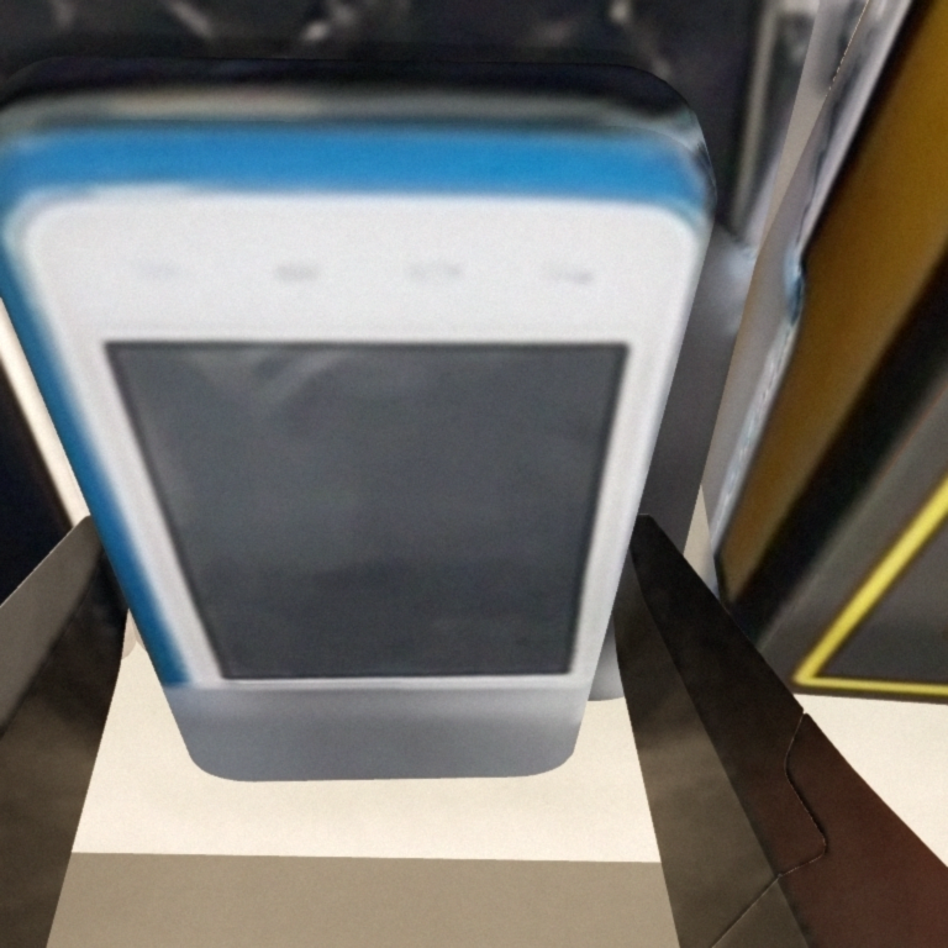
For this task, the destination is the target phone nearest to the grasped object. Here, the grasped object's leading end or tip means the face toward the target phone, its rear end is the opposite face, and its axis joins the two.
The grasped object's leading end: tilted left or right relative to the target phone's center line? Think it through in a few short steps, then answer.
Leading end at (373, 507)
10 mm back along its center line: (371, 574)
If it were straight, that would be at (368, 574)
The difference has a component of 3.2 px right
At about 8.27 px/mm, that's 3.2 / 8.27 = 0.4 mm
Its rear end leans asin(0.4 / 10) = 2° that way, so its leading end points left
=> left
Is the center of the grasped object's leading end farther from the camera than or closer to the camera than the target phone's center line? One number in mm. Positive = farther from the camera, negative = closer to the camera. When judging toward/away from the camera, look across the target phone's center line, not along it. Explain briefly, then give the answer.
Leading end at (373, 507), target phone at (402, 447)
Gap along the axis ≈ 2.6 mm
Pushed straight on, it lands at (374, 491)
Its miss has a component of 45.3 px farther from the camera
Scale that way ≈ 4.95 px/mm
Offset = 45.3 / 4.95 = 9.2 mm
=> 9.2
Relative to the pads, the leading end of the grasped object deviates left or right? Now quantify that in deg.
0°
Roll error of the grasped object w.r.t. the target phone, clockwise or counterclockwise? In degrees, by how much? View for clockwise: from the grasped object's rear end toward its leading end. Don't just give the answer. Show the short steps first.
Across its leading end, its midline runs from (127, 509) to (613, 506)
Matched to the target phone, that would run from (130, 516) to (615, 498)
So it's rolled about 3° clockwise
=> clockwise, 3°
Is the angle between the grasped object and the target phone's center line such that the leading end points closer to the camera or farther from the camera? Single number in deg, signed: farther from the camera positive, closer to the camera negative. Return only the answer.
0
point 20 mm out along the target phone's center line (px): (394, 586)
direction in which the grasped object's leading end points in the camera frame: [-0.03, -0.78, 0.62]
